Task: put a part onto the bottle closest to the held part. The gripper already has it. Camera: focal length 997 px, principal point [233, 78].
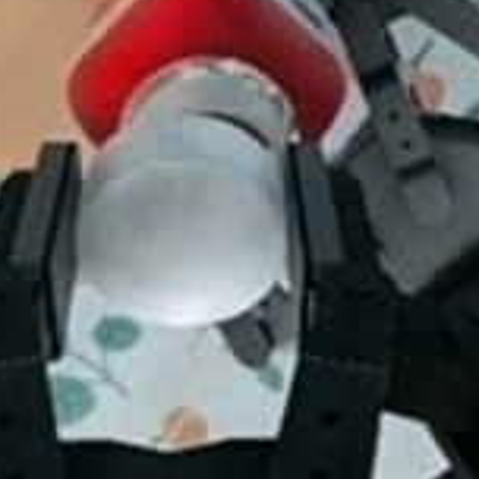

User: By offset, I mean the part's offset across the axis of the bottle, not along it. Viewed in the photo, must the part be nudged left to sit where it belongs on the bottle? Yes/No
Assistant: No
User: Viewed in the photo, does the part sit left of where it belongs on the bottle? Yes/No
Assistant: Yes
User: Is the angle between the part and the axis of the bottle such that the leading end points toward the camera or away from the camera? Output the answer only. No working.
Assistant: toward
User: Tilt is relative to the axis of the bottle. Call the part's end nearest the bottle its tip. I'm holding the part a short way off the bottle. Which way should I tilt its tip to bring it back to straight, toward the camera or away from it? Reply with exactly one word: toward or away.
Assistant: away
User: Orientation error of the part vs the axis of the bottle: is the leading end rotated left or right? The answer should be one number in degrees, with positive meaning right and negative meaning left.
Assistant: +0.7
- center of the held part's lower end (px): [183, 197]
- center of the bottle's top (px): [208, 177]
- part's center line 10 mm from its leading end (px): [182, 229]
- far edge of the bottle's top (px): [208, 247]
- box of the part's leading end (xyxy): [82, 112, 284, 273]
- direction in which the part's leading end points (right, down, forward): [-0.02, -0.52, 0.85]
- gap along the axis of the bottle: 7.5 mm
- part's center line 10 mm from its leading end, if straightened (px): [182, 222]
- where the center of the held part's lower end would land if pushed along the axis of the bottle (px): [183, 180]
